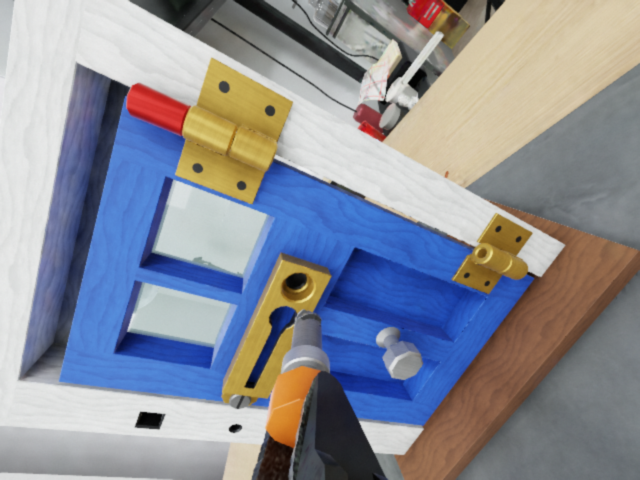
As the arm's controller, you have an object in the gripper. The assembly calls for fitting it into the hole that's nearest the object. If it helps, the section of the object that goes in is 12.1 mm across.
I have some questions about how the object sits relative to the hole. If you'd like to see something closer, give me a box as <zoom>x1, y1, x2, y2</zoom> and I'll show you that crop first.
<zoom>240, 220, 400, 380</zoom>
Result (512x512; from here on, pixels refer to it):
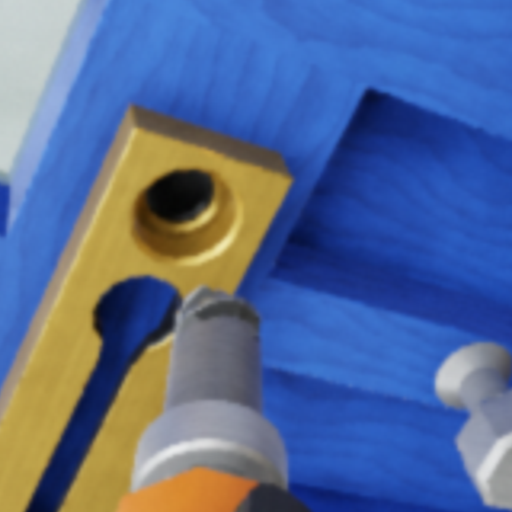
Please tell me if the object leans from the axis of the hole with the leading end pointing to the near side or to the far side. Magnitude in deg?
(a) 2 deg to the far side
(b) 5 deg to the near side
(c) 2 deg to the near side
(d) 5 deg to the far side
d
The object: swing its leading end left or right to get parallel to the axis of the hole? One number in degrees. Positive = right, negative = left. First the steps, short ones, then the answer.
Leading end at (219, 294)
30 mm back along its center line: (211, 448)
If it were straight, that would be at (264, 453)
The difference has a component of 49.7 px left
At about 8.77 px/mm, that's 49.7 / 8.77 = 5.7 mm
Its back end leans asin(5.7 / 30) = 11° that way, so its leading end points right
Final answer: -11
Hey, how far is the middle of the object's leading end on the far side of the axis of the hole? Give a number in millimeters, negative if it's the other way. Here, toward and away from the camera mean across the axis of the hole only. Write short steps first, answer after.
Leading end at (219, 294), hole at (186, 216)
Gap along the axis ≈ 25.1 mm
Pushed straight in, it lands at (193, 205)
Its miss has a component of 9.0 px to the near side
Scale that way ≈ 4.92 px/mm
Offset = 9.0 / 4.92 = 1.8 mm
Final answer: -1.8
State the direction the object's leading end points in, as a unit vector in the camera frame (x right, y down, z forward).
[-0.01, -0.34, 0.94]
